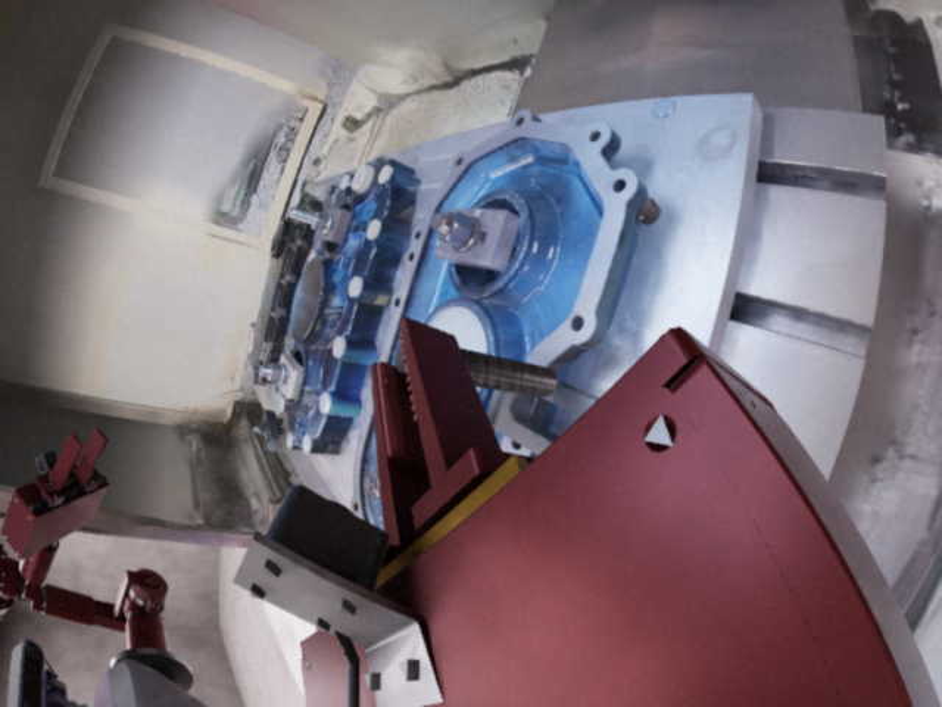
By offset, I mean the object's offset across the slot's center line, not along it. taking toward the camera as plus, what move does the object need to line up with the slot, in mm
-8.5 mm
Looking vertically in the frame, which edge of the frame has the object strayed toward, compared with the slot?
The top edge
